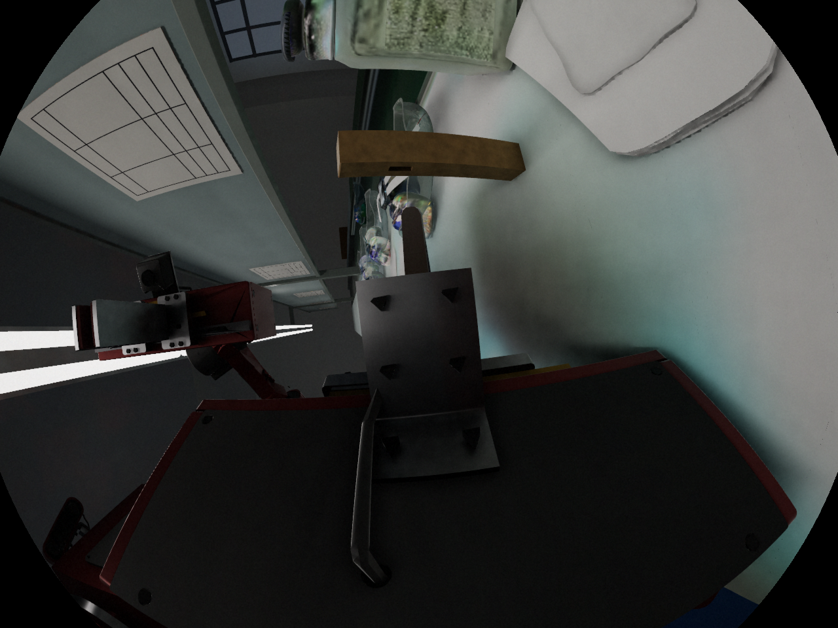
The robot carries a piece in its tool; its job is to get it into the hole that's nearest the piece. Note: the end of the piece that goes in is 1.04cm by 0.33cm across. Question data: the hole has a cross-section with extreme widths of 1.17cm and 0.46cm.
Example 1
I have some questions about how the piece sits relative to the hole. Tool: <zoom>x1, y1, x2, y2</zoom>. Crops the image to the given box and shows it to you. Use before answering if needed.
<zoom>330, 150, 460, 280</zoom>
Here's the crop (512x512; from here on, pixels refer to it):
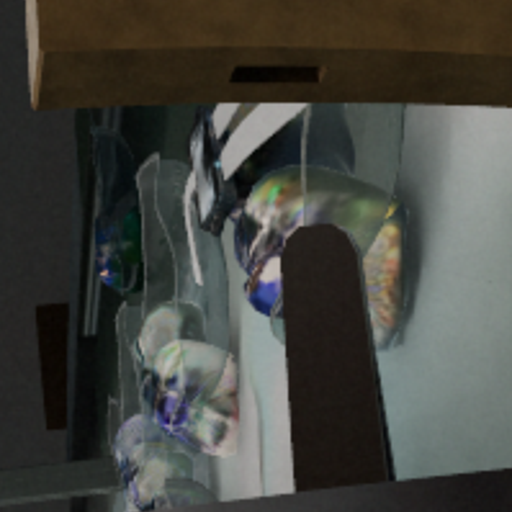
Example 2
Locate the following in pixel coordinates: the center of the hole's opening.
(278, 74)
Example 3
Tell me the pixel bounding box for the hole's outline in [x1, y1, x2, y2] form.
[227, 65, 329, 83]
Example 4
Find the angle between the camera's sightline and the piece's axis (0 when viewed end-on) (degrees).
87°
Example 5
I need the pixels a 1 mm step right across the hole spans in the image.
8.3
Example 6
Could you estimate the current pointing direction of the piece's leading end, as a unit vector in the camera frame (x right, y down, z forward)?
[-0.11, -0.95, -0.29]
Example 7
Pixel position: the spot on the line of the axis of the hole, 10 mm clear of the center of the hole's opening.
(288, 147)
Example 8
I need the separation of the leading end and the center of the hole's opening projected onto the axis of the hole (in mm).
17.5 mm
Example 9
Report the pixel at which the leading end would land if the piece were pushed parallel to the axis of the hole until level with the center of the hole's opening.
(300, 100)
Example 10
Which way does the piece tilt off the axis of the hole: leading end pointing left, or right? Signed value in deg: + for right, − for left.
1
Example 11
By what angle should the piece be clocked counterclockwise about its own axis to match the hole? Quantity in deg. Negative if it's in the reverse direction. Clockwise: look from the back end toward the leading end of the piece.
-31
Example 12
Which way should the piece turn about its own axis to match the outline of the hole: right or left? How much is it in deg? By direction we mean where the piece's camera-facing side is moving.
Right, 31°
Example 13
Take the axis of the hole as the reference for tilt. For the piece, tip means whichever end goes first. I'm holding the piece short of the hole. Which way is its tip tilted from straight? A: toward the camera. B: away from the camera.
A
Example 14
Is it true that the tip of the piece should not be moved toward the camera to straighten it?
Yes
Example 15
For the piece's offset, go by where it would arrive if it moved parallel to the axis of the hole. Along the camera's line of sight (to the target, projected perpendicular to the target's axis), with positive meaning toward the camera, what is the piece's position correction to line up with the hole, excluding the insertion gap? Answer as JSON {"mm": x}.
{"mm": 8.3}
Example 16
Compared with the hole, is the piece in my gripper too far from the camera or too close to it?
It's too far from the camera.
